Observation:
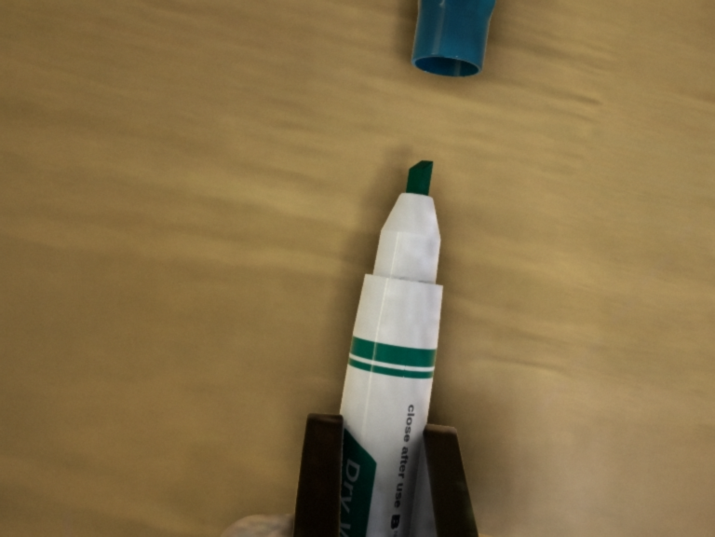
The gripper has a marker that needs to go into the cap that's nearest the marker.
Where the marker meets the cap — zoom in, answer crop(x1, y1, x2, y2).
crop(230, 0, 540, 310)
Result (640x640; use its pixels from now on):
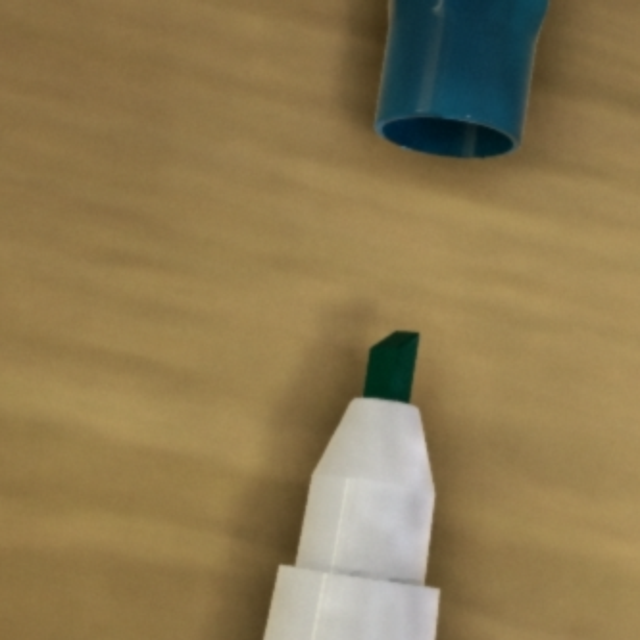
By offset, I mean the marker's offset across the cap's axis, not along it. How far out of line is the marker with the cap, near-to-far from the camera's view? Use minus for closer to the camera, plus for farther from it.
-2.2 mm
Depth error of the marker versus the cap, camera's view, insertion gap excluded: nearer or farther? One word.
nearer
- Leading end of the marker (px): [401, 328]
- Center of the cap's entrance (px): [447, 137]
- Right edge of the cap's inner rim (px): [513, 146]
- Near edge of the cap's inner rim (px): [450, 118]
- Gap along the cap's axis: 19.5 mm
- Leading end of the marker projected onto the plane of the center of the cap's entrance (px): [430, 129]
